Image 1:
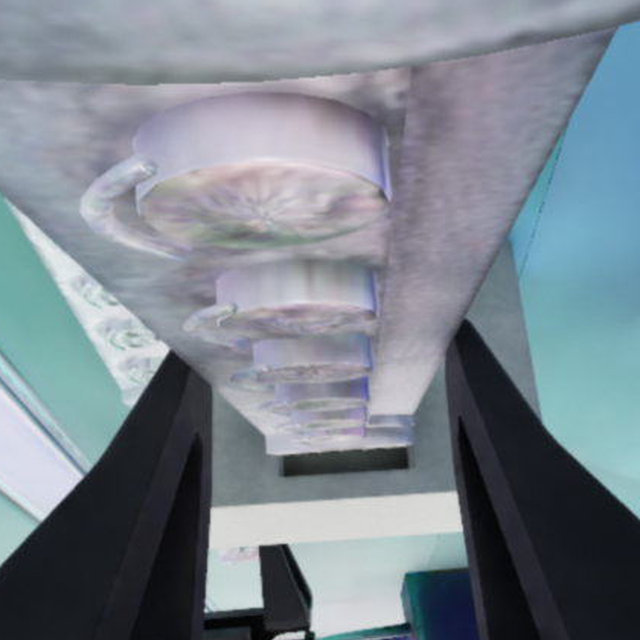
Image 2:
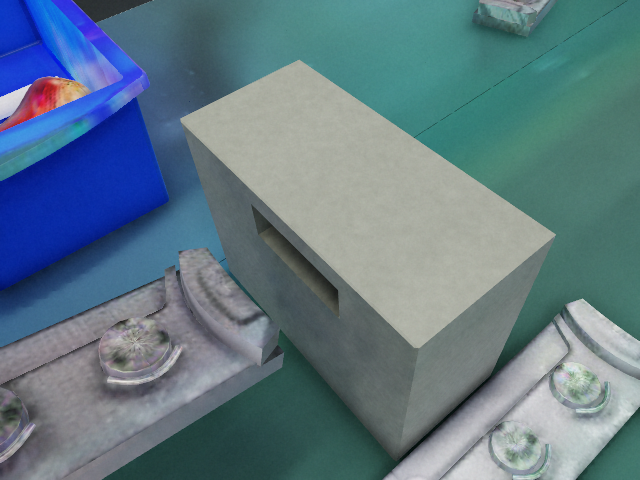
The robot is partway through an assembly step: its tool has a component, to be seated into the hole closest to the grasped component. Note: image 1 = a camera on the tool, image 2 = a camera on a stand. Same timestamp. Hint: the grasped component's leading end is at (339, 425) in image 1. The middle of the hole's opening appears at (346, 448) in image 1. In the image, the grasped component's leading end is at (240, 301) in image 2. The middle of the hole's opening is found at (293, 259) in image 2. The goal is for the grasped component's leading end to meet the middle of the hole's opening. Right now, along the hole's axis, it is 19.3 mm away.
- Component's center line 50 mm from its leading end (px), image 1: (334, 401)
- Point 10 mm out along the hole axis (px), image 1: (346, 437)
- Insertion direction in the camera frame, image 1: [-0.02, 0.48, 0.88]
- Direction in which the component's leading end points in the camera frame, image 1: [-0.01, 0.25, 0.97]
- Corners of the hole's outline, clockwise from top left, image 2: (250, 203), (338, 290), (339, 319), (258, 234)
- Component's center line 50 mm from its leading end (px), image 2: (47, 400)
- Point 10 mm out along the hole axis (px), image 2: (265, 278)
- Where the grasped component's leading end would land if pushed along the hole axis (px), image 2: (297, 263)
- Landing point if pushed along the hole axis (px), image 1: (340, 448)
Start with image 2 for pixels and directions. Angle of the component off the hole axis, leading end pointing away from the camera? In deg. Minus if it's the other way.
13
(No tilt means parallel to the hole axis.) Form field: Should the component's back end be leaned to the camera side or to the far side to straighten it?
The back end should be leaned 13° to the far side.
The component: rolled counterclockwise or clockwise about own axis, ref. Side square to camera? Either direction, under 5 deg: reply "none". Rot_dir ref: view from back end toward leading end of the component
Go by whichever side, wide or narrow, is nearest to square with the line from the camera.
Counterclockwise
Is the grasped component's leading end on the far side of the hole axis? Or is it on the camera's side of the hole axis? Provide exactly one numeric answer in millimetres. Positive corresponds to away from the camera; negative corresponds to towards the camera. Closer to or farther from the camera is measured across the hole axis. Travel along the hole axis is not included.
-0.7
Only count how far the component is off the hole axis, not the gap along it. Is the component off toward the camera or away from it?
toward
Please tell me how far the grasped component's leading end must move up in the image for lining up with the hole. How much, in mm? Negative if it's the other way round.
1.6
